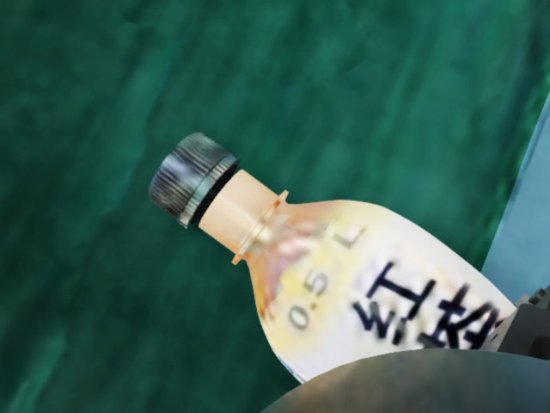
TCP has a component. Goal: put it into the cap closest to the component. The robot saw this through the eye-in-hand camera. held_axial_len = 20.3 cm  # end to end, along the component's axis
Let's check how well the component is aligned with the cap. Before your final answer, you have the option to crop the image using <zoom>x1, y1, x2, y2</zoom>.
<zoom>150, 120, 430, 400</zoom>
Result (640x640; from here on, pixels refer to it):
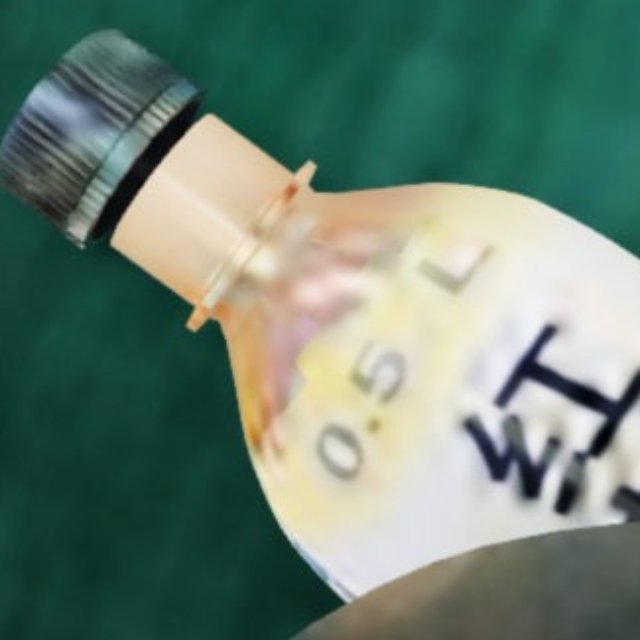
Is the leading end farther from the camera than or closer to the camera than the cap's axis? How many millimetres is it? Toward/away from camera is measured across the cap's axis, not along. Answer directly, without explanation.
closer, 0.3 mm
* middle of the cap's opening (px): (145,169)
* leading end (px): (161,179)
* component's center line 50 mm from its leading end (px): (434,376)
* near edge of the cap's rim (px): (133,161)
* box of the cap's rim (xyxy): [91, 98, 196, 239]
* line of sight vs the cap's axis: 81°
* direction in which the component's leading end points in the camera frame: [-0.81, -0.59, 0.02]
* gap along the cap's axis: 2.9 mm
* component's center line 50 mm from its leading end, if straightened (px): (435,375)
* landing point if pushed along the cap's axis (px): (145,168)
